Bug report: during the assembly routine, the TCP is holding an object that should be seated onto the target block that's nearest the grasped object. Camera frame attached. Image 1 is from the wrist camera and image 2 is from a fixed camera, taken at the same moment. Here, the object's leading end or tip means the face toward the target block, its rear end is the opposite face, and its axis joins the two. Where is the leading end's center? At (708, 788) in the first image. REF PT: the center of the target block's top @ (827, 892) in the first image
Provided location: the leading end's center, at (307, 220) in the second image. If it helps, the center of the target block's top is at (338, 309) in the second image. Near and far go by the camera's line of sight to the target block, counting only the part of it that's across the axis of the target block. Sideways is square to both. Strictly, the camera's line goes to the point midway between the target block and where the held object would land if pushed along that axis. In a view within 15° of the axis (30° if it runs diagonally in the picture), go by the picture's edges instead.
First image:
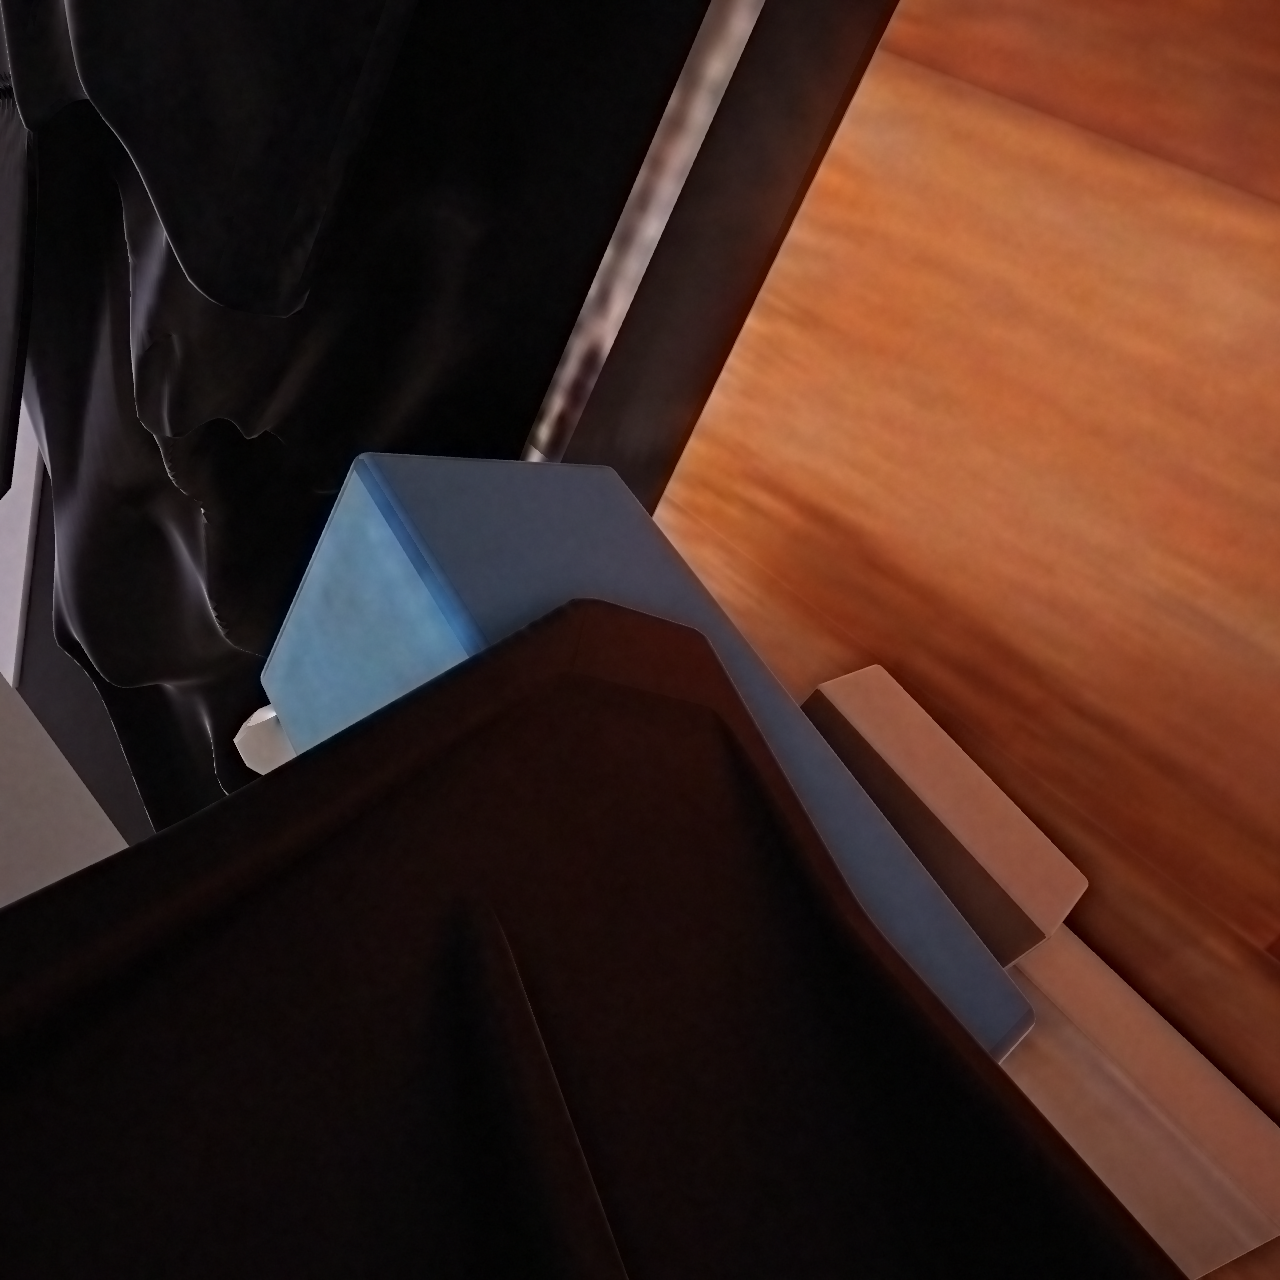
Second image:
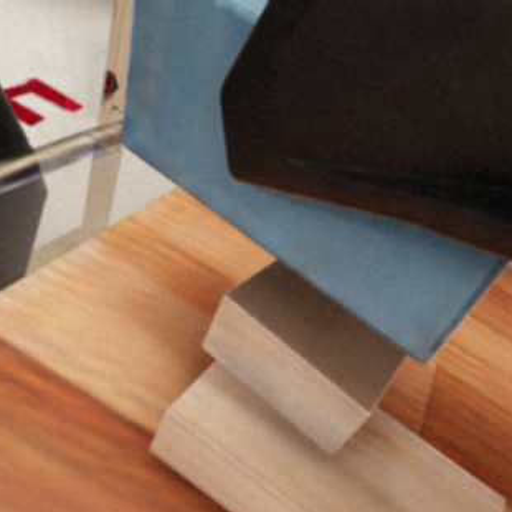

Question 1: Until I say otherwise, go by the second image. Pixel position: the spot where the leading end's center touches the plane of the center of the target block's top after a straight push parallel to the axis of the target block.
(289, 256)
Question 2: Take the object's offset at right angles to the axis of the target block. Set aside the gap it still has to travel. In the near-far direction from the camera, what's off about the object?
It's too far from the camera.
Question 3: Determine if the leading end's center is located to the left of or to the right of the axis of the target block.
Left
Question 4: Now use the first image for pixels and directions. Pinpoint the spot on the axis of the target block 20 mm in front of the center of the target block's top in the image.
(713, 977)
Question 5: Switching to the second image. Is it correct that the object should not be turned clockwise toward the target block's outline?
Yes
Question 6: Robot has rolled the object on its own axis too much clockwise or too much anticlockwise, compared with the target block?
clockwise
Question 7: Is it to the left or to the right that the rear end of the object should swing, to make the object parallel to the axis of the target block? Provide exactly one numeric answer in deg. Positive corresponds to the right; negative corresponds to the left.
+4
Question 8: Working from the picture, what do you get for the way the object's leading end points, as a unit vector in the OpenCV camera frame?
[-0.35, 0.69, 0.63]
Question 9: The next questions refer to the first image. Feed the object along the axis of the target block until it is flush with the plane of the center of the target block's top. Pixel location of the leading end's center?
(756, 766)
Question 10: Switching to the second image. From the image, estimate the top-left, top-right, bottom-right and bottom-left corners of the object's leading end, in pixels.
(117, 145), (230, 120), (477, 287), (423, 371)
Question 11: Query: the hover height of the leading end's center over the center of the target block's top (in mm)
8.7 mm
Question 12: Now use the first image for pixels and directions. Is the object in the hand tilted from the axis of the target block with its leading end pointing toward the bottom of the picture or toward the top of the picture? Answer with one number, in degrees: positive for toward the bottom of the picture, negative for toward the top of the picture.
+4
